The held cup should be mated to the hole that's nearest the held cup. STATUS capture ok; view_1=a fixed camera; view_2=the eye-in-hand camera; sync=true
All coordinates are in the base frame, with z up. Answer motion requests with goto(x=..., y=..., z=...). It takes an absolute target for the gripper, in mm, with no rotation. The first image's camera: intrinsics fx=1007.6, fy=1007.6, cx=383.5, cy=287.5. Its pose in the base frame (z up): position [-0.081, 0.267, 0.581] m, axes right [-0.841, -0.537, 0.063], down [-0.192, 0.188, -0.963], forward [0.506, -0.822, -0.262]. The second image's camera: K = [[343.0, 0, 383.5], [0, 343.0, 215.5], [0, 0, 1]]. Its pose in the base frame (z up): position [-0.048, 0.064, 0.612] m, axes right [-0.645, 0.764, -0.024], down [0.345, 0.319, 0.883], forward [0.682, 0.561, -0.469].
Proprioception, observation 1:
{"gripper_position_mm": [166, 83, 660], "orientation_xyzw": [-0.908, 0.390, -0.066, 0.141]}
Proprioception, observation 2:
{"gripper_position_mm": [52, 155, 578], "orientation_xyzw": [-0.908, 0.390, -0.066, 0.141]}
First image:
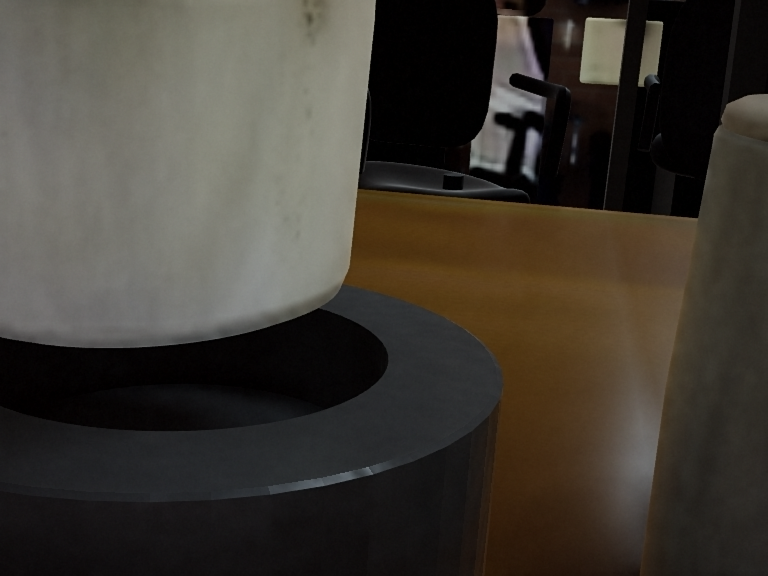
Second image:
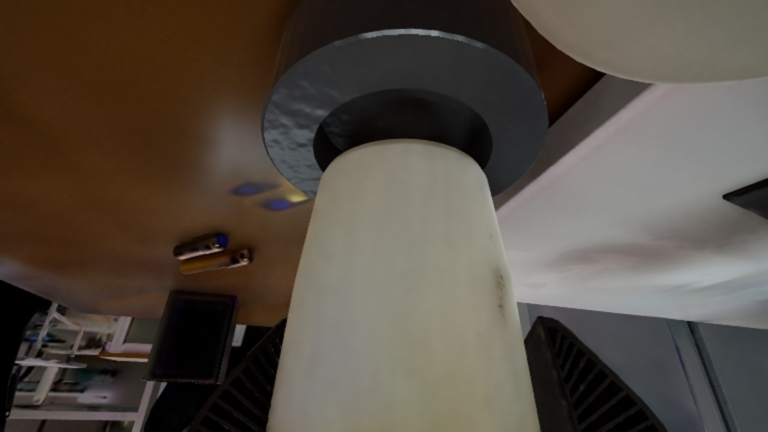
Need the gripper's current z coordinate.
578
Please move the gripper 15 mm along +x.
goto(x=67, y=155, z=578)
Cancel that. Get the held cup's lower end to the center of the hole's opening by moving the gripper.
goto(x=49, y=152, z=568)
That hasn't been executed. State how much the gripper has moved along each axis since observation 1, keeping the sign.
[-114, 72, -82]
